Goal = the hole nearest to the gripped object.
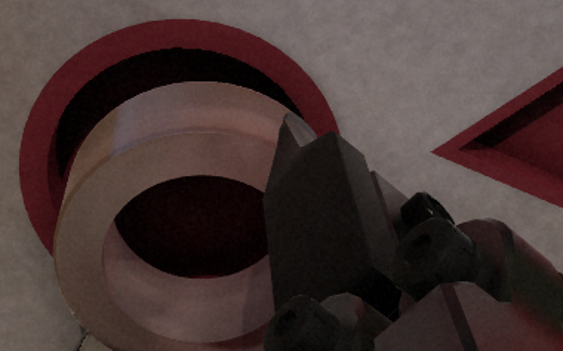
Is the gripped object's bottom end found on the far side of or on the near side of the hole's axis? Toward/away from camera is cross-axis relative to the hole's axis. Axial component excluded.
Far side

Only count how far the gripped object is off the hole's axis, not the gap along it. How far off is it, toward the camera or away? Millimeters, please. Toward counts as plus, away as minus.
-1.7 mm

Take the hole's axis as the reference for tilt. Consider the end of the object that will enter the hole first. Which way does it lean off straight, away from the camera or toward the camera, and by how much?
Toward the camera, 4°

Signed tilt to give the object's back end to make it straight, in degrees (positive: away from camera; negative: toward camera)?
-4°

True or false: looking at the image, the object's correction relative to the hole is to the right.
False

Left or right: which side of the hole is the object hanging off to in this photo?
right

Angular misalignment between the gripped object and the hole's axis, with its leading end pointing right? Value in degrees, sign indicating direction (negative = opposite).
0

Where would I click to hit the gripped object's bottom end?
(202, 204)

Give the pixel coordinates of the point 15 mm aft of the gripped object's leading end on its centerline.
(202, 257)

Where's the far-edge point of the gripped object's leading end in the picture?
(199, 312)

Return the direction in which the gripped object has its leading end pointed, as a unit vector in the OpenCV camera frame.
[-0.04, -0.51, 0.86]

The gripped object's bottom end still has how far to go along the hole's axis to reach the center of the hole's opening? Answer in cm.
0.58 cm

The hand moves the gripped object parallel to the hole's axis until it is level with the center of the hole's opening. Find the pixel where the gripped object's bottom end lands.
(201, 189)

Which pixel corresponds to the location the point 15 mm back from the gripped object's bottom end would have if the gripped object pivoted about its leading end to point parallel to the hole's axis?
(202, 250)
